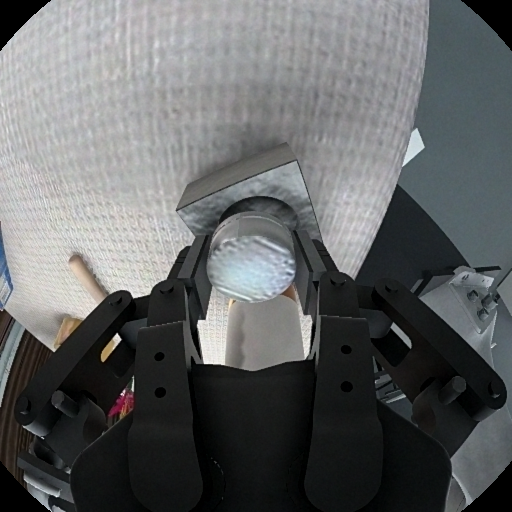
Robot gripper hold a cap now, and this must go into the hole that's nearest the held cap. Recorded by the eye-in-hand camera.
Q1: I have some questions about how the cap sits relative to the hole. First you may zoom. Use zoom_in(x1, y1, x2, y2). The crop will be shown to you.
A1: zoom_in(160, 130, 320, 290)
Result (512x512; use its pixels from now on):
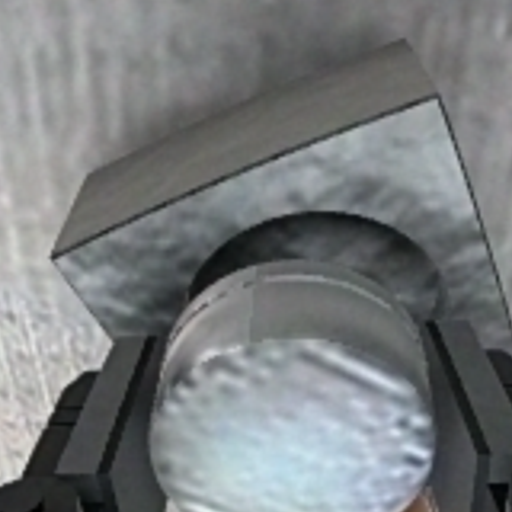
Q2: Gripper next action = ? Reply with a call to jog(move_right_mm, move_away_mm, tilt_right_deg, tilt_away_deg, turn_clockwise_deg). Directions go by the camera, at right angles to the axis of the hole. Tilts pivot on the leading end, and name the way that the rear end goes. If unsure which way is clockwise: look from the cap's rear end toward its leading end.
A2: jog(4.2, 0.4, 0, 7, 0)
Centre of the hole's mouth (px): [317, 330]
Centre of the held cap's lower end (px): [294, 377]
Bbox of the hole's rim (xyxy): [181, 211, 450, 424]
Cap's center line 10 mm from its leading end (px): [295, 418]
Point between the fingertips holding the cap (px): [295, 397]
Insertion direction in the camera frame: [-0.04, -0.69, 0.72]
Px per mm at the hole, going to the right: 5.9
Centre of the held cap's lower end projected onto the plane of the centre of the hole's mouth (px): [292, 329]
